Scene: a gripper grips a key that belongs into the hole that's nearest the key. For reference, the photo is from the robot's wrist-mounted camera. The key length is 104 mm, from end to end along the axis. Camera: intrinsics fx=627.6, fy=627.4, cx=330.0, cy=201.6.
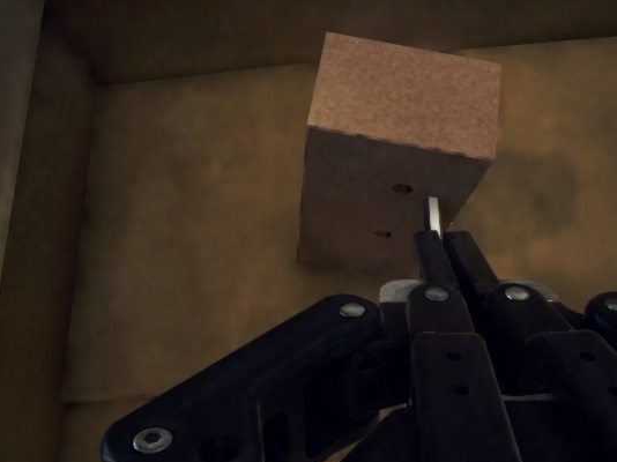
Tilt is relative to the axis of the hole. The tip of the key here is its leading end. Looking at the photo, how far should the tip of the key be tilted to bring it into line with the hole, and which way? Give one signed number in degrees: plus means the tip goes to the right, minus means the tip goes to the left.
8°
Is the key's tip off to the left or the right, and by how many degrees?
The left, 8°
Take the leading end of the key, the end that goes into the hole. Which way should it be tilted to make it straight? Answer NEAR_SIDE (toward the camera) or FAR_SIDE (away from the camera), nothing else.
NEAR_SIDE
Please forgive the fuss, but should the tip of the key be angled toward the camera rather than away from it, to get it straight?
Yes
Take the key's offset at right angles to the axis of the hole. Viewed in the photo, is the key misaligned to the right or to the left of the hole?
Right
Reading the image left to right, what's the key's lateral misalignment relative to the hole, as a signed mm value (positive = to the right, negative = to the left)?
+9 mm
